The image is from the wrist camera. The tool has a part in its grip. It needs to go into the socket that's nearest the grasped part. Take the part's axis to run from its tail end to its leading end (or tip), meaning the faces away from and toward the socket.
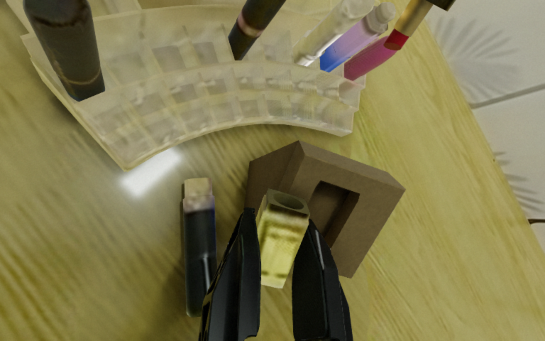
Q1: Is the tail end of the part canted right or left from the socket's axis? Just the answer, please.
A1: Right

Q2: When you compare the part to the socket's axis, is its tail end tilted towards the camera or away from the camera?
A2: Towards

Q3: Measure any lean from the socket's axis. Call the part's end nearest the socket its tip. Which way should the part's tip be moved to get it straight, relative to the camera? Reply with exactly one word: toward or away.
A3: toward

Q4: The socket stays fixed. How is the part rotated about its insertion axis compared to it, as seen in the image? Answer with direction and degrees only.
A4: counterclockwise 2 degrees

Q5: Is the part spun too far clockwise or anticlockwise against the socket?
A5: anticlockwise
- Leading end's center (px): (273, 226)
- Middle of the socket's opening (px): (323, 220)
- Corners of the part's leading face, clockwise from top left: (266, 186), (306, 198), (280, 263), (243, 253)
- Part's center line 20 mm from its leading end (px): (276, 248)
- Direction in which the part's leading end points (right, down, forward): [-0.05, -0.29, 0.96]
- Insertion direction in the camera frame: [-0.03, -0.38, 0.92]
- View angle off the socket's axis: 35 degrees
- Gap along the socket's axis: 4 mm
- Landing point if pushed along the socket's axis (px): (273, 222)
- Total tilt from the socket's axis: 6 degrees
